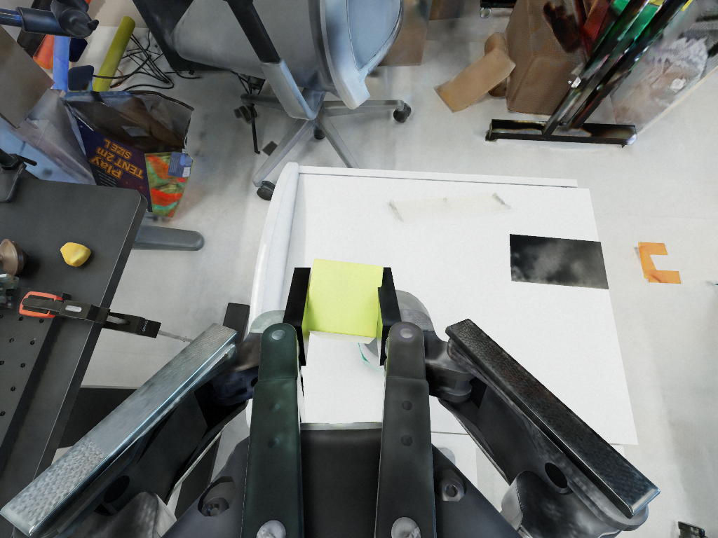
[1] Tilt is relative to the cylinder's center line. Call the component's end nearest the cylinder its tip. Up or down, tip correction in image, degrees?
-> Down 5°
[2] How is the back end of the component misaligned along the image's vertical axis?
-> Tilted down
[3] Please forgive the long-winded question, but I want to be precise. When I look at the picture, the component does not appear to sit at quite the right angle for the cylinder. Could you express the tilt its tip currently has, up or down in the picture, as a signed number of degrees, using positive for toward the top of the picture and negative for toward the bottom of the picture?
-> +5°
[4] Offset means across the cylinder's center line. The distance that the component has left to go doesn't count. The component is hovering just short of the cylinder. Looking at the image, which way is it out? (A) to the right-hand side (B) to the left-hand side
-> B
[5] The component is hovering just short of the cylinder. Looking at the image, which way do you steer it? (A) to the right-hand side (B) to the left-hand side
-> A
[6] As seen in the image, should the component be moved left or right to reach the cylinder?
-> Right
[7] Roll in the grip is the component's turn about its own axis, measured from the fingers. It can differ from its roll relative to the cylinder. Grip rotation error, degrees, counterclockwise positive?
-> -7°
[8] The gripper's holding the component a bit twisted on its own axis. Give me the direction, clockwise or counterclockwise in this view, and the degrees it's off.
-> Clockwise, 7°
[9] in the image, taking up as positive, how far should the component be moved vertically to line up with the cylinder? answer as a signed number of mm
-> -5 mm
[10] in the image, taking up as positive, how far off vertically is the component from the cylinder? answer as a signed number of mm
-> +5 mm
